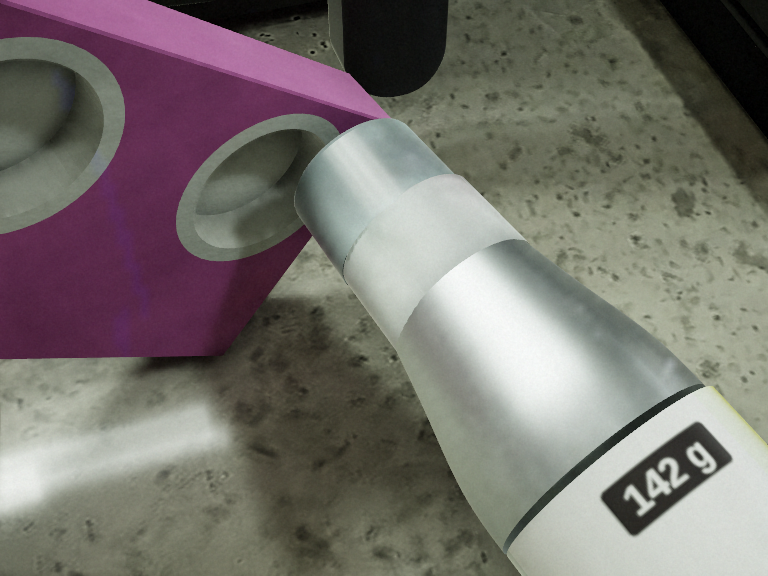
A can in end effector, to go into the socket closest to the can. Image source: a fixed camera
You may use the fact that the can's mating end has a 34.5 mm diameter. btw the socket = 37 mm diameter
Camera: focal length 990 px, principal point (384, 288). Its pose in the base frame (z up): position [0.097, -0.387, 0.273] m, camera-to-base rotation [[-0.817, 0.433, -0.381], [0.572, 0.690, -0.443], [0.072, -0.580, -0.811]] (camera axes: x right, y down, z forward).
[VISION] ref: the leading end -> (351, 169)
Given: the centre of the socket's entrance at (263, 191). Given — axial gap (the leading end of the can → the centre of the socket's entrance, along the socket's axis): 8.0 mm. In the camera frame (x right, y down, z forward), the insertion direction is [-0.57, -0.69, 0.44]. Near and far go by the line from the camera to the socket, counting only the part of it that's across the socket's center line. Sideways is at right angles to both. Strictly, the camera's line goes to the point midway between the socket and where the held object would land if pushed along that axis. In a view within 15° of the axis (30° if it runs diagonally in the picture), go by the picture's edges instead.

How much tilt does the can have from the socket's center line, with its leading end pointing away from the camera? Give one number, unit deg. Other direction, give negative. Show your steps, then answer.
If it were straight, the can would be seen about 57° from end-on
It's seen about 61° from end-on
Its tail end leans 61 - 57 = 4° away from the camera, so its leading end points towards the camera
=> -4
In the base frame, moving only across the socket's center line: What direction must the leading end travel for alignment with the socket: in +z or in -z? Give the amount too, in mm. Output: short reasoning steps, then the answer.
Move right ≈ -19.1 mm, along [-0.90, 0.00, 0.44]
Move away from the camera ≈ -4.8 mm, along [-0.44, 0.00, -0.90]
z: -19.1 × 0.44 + -4.8 × -0.9 = -4.1 mm
=> 4.1 mm -z
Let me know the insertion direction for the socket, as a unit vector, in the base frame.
[0.00, -1.00, 0.00]
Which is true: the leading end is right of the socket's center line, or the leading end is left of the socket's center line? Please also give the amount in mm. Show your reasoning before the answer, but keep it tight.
Leading end at (351, 169), socket at (263, 191)
Gap along the axis ≈ 8.0 mm
Pushed straight in, it lands at (332, 148)
Its miss has a component of 80.7 px right
Scale that way ≈ 4.23 px/mm
Offset = 80.7 / 4.23 = 19.1 mm
=> 19.1 mm right
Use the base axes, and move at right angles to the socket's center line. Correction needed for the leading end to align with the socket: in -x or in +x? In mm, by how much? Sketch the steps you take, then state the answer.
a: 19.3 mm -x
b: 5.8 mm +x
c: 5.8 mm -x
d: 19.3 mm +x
Move right ≈ -19.1 mm, along [-0.90, 0.00, 0.44]
Move away from the camera ≈ -4.8 mm, along [-0.44, 0.00, -0.90]
x: -19.1 × -0.9 + -4.8 × -0.44 = 19.3 mm
=> d
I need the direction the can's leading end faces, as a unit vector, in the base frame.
[0.01, -1.00, 0.06]
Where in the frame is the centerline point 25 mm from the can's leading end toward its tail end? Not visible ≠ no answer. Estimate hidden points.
(414, 243)
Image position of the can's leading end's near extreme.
(329, 138)
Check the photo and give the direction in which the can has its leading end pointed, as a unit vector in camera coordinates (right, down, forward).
[-0.58, -0.72, 0.39]
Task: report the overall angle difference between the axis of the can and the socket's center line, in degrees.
3
